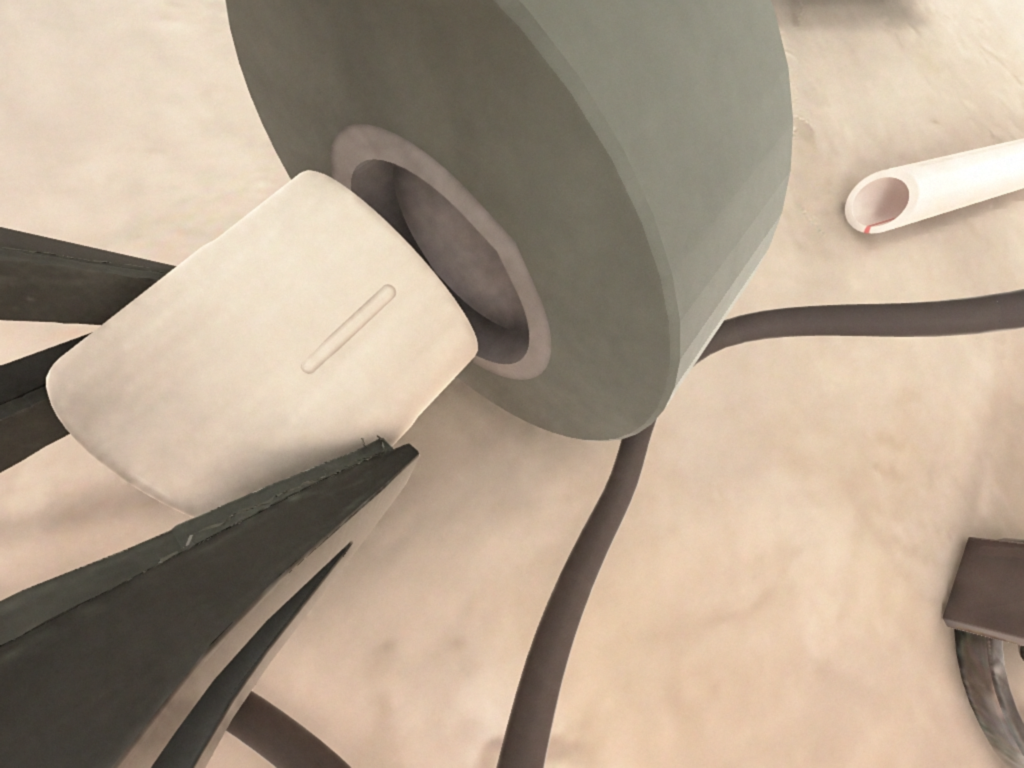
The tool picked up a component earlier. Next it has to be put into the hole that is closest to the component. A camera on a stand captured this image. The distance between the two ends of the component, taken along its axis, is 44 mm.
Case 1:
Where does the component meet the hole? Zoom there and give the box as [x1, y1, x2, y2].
[10, 0, 620, 610]
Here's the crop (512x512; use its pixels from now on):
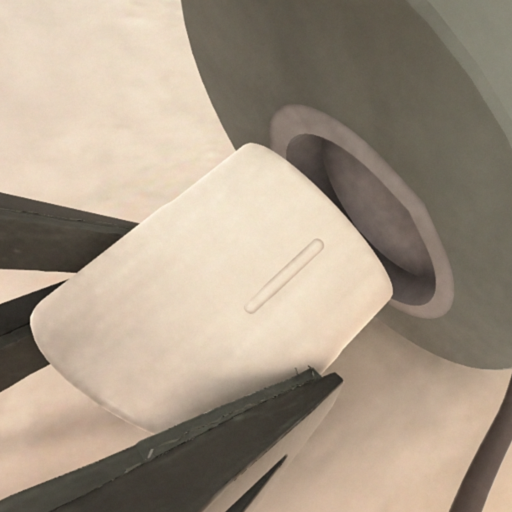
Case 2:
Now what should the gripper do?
Tilt the component's rear end 3° up in the image and 7° towards the camera, pivoting on its leading end. Shift the component 5.3 mm down in the image and 3.3 mm towards the camera. Then push it straight in.
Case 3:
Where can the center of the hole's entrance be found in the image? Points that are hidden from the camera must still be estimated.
(359, 235)
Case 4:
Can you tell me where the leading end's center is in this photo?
(326, 231)
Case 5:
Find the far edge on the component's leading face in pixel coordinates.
(316, 242)
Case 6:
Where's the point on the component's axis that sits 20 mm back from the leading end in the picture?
(258, 294)
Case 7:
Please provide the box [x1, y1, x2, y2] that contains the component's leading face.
[247, 139, 395, 296]
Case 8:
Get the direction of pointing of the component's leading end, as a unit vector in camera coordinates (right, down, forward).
[0.65, -0.73, 0.21]
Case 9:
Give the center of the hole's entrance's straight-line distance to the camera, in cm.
7.4 cm
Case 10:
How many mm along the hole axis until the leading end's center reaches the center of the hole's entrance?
4.2 mm
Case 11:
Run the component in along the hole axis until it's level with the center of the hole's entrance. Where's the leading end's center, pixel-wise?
(339, 220)
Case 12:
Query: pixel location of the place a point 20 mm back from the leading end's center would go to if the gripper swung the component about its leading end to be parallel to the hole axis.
(254, 290)
